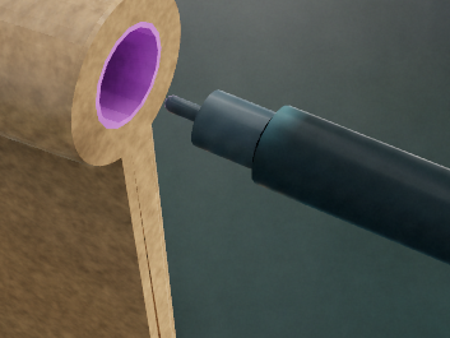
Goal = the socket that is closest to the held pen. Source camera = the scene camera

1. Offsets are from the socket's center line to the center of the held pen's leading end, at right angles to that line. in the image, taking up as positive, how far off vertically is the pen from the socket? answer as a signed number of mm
-2 mm
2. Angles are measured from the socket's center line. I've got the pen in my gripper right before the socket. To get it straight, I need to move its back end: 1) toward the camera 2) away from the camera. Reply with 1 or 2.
1
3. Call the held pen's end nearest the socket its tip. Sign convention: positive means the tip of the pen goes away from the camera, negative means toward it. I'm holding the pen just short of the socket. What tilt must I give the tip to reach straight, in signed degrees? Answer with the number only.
3
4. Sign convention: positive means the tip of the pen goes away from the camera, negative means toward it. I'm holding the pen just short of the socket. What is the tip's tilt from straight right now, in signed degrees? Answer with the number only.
-3
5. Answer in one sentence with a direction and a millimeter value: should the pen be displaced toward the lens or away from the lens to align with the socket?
It should be displaced 1 mm away from the lens.
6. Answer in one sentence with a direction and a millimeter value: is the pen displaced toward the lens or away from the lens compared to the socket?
It is displaced 1 mm toward the lens.
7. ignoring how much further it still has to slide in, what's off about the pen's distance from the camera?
it's too close
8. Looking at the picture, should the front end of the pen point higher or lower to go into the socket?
lower
